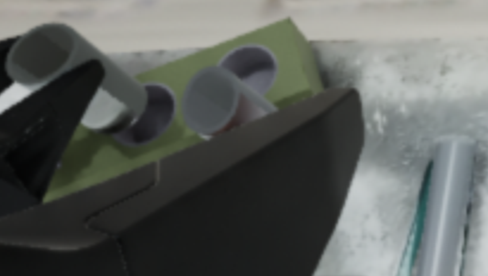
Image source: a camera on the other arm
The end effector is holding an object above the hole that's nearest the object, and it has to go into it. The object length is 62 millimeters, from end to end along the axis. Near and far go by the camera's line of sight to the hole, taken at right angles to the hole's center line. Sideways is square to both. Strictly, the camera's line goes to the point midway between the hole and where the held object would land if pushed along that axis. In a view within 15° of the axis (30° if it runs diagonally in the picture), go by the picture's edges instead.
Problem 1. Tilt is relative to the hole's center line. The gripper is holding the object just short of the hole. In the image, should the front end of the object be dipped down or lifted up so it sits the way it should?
up
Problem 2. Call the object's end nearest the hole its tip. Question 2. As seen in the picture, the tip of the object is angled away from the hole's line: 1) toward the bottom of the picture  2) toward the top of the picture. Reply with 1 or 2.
1
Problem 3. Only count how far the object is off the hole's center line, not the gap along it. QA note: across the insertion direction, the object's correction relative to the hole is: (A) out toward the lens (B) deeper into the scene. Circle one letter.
A
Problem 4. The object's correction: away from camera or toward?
Toward the camera.
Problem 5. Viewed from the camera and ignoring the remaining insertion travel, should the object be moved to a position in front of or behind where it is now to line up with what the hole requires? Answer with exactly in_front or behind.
in_front
